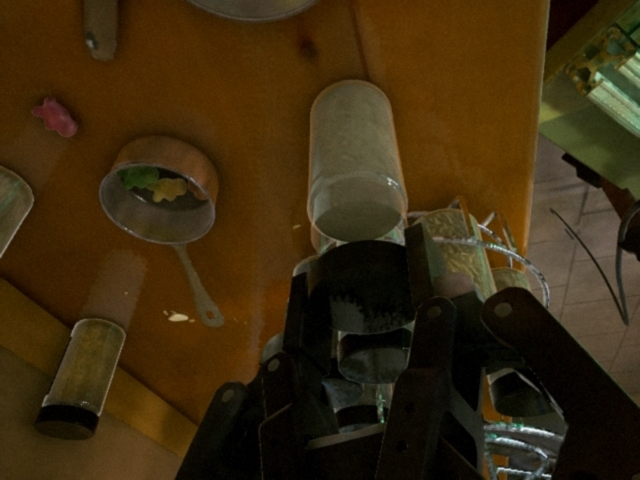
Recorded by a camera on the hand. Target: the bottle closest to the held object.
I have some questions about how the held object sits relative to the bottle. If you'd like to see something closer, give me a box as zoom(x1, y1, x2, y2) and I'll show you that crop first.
zoom(230, 140, 460, 370)
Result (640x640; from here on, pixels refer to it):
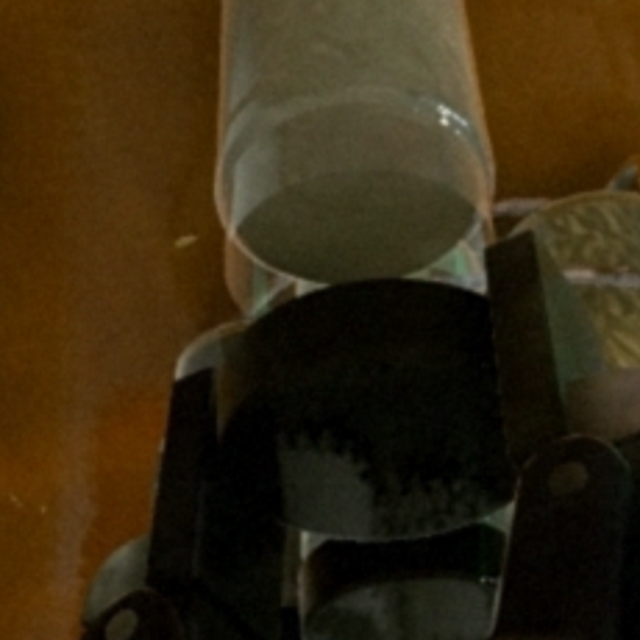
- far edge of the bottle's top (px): (361, 285)
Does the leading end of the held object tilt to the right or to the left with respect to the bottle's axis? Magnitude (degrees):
left, 1°
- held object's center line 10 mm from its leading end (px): (385, 443)
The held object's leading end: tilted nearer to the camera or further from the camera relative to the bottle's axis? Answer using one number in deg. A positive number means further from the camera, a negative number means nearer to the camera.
0
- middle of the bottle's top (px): (355, 205)
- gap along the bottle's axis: 32.3 mm
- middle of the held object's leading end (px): (379, 383)
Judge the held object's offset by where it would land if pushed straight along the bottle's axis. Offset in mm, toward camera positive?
-2.7 mm
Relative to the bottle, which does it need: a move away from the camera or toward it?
toward
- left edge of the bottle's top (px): (234, 215)
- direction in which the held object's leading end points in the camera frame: [-0.01, -0.75, 0.66]
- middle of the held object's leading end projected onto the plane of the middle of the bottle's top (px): (366, 217)
